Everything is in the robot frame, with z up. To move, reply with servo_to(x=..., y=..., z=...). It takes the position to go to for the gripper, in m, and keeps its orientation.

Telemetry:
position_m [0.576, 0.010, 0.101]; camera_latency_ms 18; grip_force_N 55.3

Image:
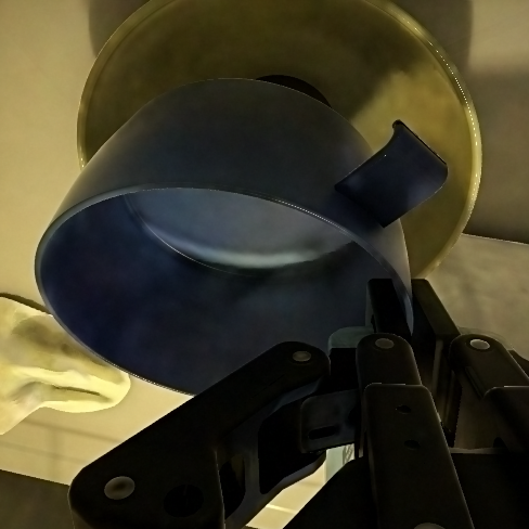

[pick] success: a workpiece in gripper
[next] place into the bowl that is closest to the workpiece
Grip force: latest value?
55.3 N

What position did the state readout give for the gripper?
[0.576, 0.010, 0.101]
